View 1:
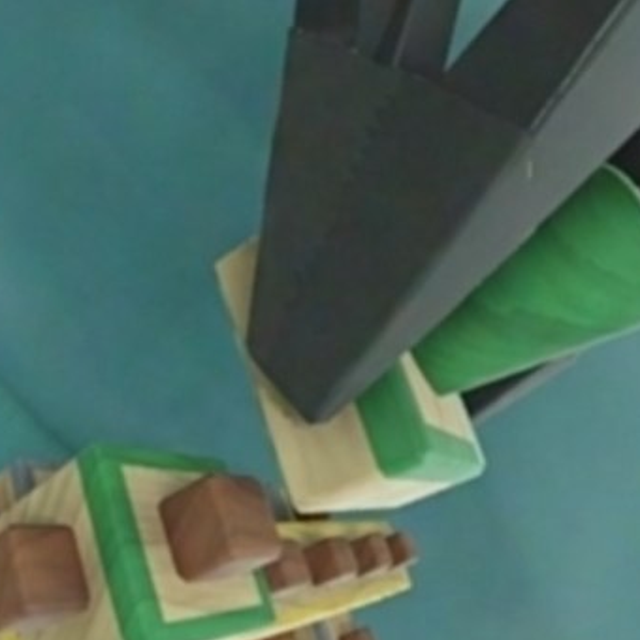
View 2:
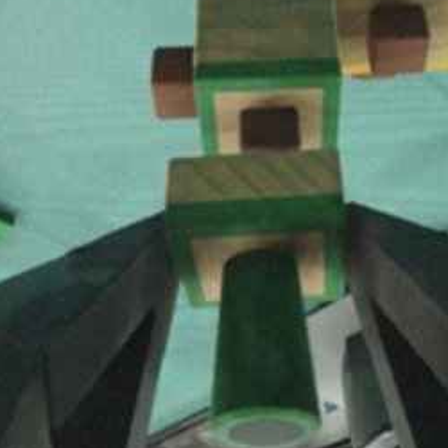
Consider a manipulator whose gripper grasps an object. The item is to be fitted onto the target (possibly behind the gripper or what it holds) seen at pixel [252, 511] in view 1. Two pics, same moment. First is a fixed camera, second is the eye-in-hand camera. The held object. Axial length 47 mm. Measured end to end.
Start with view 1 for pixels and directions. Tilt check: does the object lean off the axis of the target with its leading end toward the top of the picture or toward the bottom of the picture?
Up
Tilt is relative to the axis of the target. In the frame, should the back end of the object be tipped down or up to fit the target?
up
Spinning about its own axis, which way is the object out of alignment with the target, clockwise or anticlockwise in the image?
It's out anticlockwise.
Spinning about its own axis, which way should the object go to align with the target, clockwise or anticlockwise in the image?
It should go clockwise.
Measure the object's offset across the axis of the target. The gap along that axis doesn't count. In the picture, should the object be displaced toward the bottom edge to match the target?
Yes
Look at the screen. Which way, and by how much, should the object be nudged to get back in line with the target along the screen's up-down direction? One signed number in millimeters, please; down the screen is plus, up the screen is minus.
+10 mm
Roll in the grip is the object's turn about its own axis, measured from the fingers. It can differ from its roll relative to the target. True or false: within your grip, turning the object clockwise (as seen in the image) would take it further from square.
False
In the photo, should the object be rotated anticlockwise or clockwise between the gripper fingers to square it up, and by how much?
It should be rotated 2° clockwise between the fingers.
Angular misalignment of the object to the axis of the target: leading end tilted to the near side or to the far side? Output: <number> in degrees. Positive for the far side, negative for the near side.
1
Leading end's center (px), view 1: x=311, y=398
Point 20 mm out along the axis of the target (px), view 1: x=371, y=450
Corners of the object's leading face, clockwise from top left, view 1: x=206, y=263, x=325, y=325, x=391, y=509, x=287, y=516
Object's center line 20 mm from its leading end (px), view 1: x=447, y=330
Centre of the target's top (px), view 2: x=270, y=166
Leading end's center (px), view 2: x=258, y=198
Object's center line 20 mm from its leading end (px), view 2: x=261, y=288
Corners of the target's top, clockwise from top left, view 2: x=240, y=147, x=300, y=145, x=300, y=183, x=243, y=186
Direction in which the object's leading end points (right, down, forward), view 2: [-0.02, -0.84, 0.55]
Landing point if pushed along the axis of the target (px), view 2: x=256, y=137
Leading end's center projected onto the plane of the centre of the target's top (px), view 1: x=221, y=451
